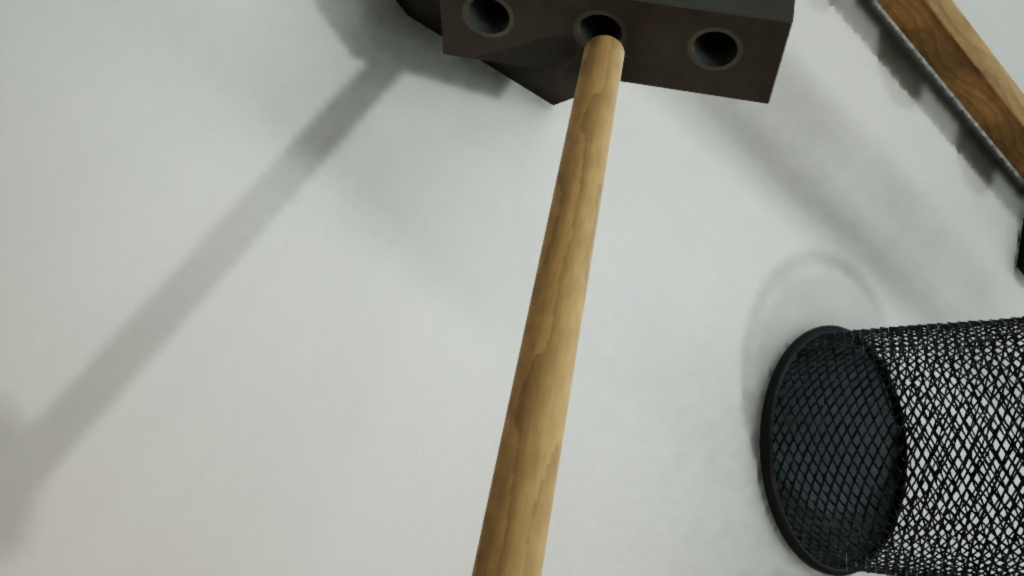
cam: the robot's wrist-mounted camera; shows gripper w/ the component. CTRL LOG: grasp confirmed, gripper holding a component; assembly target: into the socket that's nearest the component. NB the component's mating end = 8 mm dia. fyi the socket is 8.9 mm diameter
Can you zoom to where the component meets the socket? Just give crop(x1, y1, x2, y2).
crop(560, 0, 740, 180)
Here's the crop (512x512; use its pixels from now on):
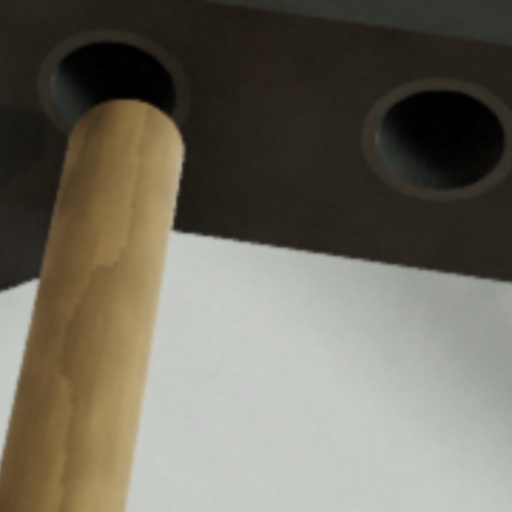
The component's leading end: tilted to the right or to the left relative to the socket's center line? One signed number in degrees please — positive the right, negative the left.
-2
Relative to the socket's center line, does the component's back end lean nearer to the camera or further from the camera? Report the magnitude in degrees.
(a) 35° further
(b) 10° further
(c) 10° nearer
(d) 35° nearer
c
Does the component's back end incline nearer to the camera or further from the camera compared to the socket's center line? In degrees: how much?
nearer, 10°
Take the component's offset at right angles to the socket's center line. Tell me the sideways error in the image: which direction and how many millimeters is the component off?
Right, 1.8 mm
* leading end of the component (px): (127, 141)
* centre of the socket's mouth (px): (113, 92)
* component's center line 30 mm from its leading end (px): (80, 393)
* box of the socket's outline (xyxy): [51, 41, 176, 141]
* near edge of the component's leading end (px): (139, 91)
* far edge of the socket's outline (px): (102, 140)
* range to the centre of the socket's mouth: 20.9 cm
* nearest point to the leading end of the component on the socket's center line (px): (102, 137)
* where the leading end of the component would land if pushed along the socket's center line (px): (138, 96)
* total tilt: 10°
